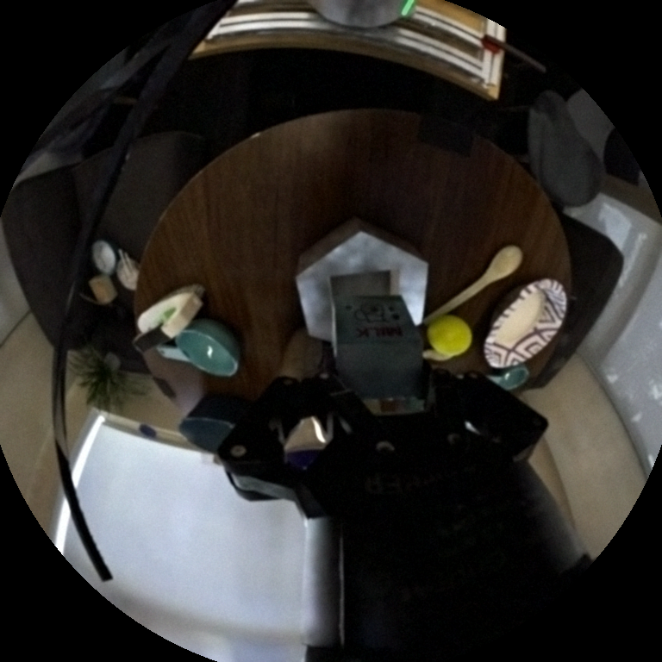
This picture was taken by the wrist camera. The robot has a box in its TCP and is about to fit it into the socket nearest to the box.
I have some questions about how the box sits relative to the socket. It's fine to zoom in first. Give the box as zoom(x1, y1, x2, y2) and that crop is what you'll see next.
zoom(270, 220, 480, 430)
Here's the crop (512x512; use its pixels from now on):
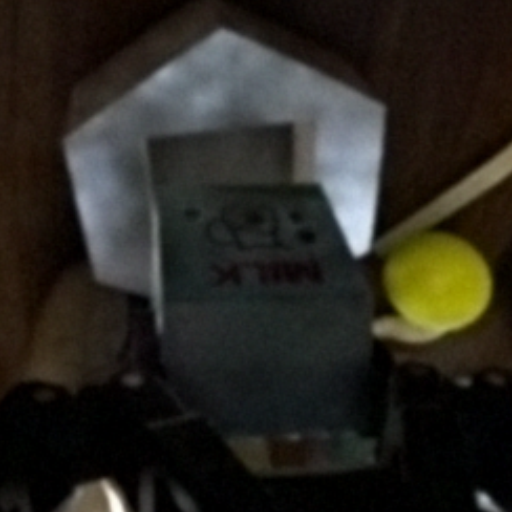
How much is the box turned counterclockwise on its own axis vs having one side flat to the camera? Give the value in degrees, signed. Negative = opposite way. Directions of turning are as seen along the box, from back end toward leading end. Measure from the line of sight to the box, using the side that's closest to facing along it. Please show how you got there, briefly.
Across its leading end, its midline runs from (152, 246) to (307, 244)
Square to the camera, that would run from (155, 262) to (308, 228)
So it's rolled about 15° clockwise
So: -15
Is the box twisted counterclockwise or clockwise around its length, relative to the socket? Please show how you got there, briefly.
Across its leading end, its midline runs from (152, 246) to (307, 244)
Matched to the socket, that would run from (153, 254) to (308, 237)
So it's rolled about 7° clockwise
So: Clockwise
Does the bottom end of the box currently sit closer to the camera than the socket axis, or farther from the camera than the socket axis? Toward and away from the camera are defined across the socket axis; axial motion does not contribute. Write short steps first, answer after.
Leading end at (231, 245), socket at (232, 199)
Gap along the axis ≈ 18.6 mm
Pushed straight in, it lands at (224, 212)
Its miss has a component of 10.7 px farther from the camera
Scale that way ≈ 2.32 px/mm
Offset = 10.7 / 2.32 = 4.6 mm
So: Farther
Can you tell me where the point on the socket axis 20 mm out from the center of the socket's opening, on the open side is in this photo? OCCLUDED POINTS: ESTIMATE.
(241, 234)
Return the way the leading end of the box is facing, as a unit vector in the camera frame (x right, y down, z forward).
[-0.03, -0.65, 0.76]
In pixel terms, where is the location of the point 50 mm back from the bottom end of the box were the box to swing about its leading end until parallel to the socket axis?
(257, 362)
